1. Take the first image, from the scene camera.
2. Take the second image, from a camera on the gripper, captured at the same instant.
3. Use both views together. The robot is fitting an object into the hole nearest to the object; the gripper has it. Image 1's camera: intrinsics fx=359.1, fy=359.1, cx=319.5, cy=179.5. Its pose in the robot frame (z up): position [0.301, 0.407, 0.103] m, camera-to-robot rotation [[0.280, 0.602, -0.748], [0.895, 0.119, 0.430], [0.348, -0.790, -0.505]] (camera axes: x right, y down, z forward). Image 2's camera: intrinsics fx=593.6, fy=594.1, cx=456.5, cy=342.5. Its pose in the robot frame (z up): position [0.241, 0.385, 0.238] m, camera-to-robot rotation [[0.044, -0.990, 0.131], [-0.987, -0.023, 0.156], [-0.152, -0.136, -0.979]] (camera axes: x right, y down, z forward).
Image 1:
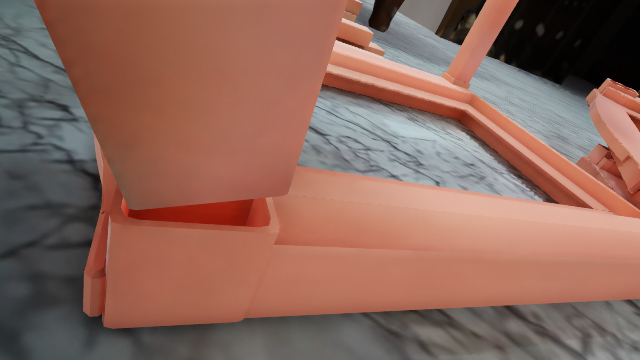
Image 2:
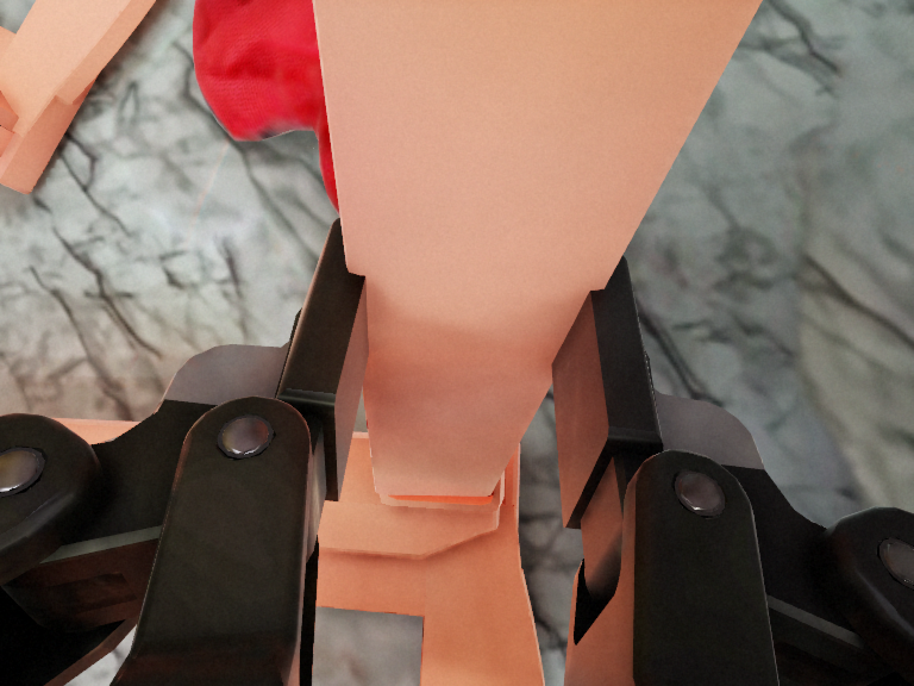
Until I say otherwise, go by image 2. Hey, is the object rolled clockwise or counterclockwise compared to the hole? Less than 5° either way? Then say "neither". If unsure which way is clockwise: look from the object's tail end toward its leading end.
neither
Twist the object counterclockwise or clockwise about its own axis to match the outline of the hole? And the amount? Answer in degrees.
Clockwise, 3.6°
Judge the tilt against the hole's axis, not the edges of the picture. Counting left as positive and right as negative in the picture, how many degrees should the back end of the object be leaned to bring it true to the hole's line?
13.2°
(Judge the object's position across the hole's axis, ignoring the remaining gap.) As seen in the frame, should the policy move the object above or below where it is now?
Below
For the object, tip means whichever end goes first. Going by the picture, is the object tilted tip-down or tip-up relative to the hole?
tip-down
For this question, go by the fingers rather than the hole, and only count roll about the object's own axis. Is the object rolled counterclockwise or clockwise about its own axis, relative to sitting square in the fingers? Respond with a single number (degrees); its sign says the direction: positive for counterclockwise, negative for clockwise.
+5.6
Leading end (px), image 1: [210, 166]
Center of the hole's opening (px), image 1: [201, 197]
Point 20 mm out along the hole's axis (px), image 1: [216, 133]
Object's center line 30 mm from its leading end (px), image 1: [206, 70]
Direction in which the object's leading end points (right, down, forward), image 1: [-0.23, 0.53, 0.82]
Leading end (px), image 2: [434, 463]
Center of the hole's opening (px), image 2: [440, 471]
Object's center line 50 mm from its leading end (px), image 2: [445, 401]
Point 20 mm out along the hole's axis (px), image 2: [428, 476]
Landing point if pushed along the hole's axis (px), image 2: [441, 461]
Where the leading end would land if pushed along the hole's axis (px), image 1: [200, 206]
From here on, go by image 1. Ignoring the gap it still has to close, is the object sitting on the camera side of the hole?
Yes
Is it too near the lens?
Yes
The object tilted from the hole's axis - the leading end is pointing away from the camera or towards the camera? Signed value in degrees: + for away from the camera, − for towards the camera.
+23.3
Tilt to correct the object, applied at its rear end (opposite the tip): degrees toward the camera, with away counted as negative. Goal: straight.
-23.3°
